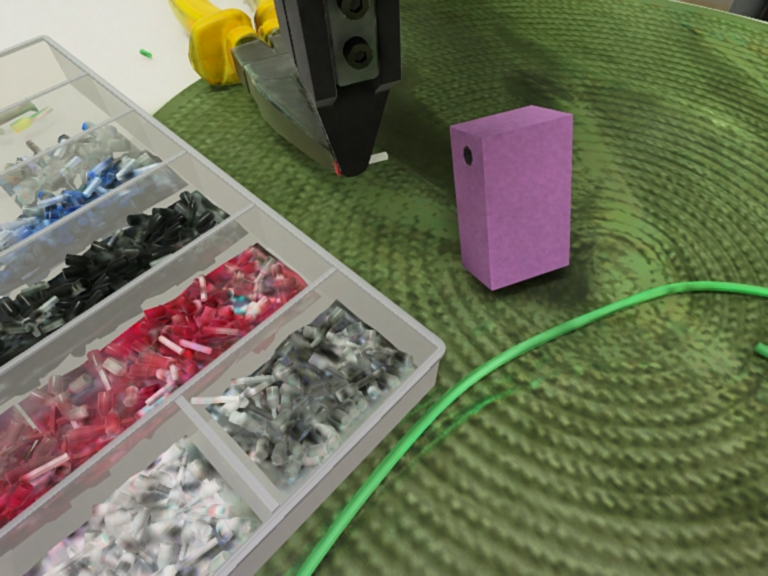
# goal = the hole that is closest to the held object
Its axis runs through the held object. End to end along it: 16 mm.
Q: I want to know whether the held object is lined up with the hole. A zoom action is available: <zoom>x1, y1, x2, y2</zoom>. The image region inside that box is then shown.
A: <zoom>300, 70, 500, 270</zoom>
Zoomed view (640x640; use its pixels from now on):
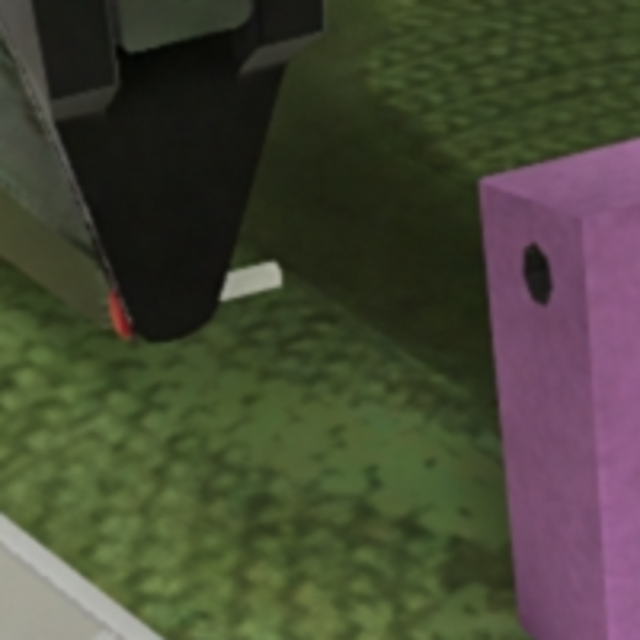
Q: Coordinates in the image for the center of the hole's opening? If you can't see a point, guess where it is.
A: (537, 274)
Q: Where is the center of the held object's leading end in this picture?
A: (278, 273)
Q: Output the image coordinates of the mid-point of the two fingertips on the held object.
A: (153, 339)
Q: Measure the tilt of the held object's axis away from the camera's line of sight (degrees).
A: 73 degrees
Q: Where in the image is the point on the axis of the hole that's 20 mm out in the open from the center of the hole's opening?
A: (323, 332)
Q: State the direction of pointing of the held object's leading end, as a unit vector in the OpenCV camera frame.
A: [0.93, -0.29, 0.22]
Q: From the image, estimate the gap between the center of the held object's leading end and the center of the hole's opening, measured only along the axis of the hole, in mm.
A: 18.9 mm
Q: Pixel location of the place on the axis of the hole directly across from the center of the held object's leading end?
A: (335, 328)
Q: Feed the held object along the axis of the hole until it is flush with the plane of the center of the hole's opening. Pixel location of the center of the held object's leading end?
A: (467, 224)
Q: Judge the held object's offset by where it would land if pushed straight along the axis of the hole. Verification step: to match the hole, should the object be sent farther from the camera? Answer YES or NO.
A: NO
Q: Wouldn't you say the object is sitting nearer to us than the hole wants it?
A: No
